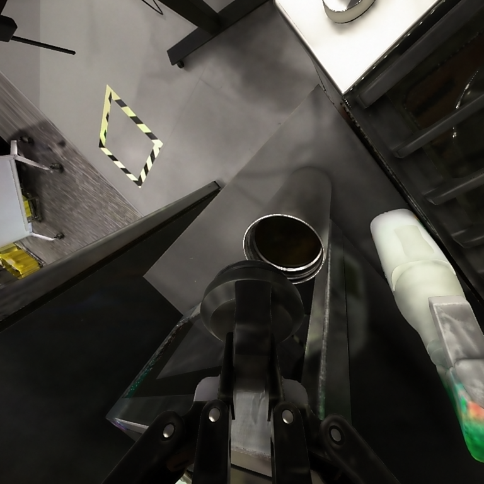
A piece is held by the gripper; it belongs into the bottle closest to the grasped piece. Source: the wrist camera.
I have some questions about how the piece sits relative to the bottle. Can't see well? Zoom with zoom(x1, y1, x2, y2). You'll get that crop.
zoom(150, 160, 420, 430)
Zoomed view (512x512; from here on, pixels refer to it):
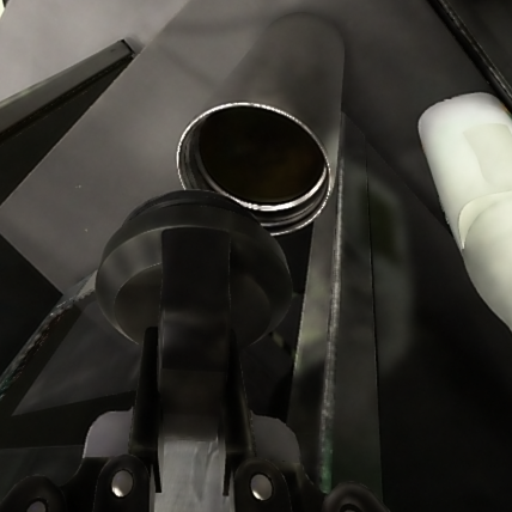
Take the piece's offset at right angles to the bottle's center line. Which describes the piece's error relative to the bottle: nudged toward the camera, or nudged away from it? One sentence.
It's nudged away from the camera.
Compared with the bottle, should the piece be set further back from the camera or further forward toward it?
Further forward
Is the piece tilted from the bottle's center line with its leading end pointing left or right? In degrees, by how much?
left, 19 degrees
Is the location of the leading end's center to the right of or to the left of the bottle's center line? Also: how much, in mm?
left, 9.9 mm
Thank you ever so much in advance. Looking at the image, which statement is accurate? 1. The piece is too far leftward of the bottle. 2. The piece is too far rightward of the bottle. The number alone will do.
1
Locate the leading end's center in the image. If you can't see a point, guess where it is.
(192,242)
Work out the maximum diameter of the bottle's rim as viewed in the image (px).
153 px
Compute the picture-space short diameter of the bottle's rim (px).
123 px
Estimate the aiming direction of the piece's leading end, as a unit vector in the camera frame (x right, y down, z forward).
[0.05, -0.52, 0.85]
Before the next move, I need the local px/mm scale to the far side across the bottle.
1.7
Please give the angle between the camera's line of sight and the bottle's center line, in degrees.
35 degrees
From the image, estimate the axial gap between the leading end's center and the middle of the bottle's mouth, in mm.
31.0 mm
